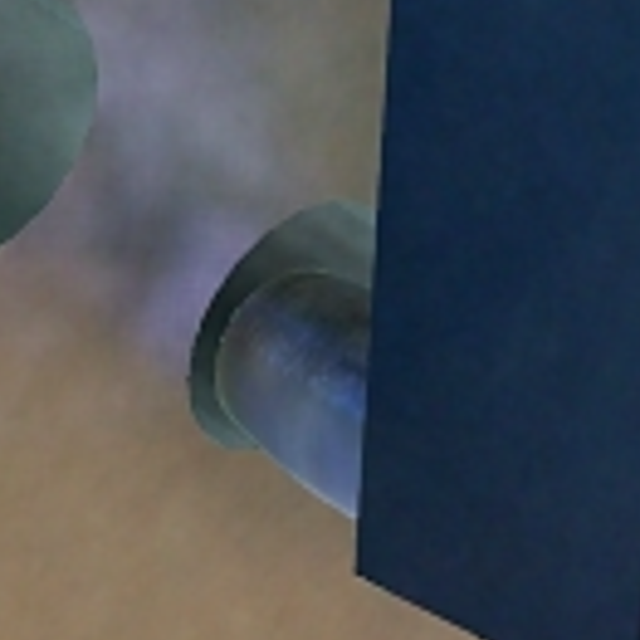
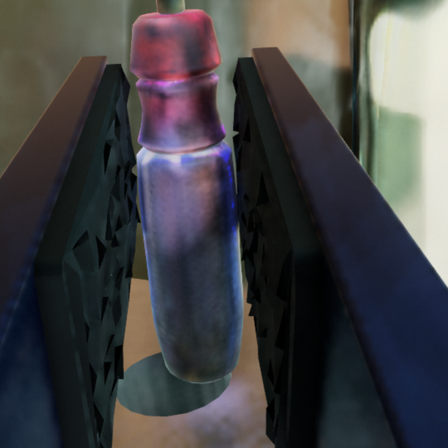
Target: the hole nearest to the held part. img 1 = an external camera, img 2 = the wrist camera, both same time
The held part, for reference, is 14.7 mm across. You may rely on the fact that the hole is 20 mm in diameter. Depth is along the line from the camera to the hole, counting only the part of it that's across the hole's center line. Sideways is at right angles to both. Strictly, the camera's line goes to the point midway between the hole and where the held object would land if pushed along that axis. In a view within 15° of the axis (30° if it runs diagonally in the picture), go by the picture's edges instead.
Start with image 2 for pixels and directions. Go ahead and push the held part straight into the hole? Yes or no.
No. Tilt the held part's rear end 3° left and 5° to the far side, pivoting on its leading end. Shift the held part 5.4 mm left and 2.0 mm to the far side. Then guide it straight in.
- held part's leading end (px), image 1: (273, 341)
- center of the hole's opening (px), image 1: (296, 326)
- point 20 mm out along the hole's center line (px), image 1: (490, 457)
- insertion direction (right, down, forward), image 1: [-0.74, -0.45, 0.50]
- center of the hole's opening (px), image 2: (172, 379)
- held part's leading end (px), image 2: (202, 365)
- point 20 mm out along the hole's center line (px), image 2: (154, 273)
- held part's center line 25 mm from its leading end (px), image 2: (190, 229)
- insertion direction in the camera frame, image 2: [0.14, 0.94, 0.30]
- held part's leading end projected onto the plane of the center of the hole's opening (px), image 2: (205, 381)
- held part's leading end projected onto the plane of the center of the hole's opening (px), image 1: (243, 321)
